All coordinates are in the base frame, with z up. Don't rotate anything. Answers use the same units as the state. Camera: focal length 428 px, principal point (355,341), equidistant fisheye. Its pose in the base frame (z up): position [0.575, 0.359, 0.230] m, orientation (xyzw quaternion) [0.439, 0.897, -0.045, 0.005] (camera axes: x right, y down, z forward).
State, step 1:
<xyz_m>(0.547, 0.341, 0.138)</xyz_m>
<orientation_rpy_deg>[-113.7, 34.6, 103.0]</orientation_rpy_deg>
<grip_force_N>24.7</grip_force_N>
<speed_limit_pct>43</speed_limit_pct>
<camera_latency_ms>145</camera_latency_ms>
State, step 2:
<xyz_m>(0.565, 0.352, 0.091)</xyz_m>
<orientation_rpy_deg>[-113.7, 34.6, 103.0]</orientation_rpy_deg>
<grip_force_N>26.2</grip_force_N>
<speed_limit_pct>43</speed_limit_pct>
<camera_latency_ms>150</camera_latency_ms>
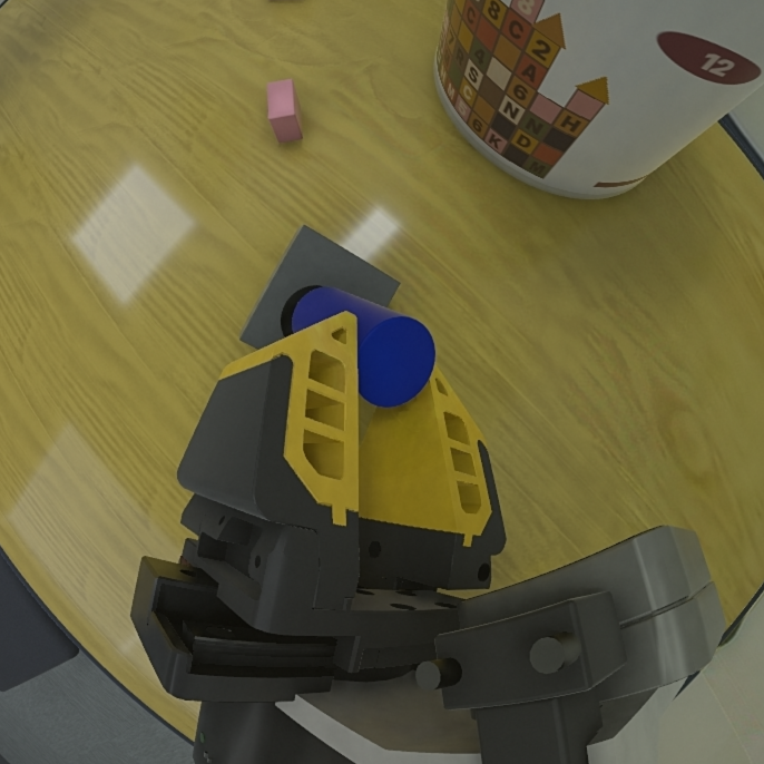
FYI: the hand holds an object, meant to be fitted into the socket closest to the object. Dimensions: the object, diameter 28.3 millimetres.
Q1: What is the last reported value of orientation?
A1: [-113.7, 34.6, 103.0]

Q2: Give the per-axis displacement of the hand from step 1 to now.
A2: (0.018, 0.011, -0.047)

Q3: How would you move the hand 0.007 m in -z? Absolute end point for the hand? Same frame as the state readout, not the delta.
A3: (0.565, 0.352, 0.084)

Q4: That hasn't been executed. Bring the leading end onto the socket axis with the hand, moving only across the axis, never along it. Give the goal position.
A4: (0.567, 0.352, 0.091)
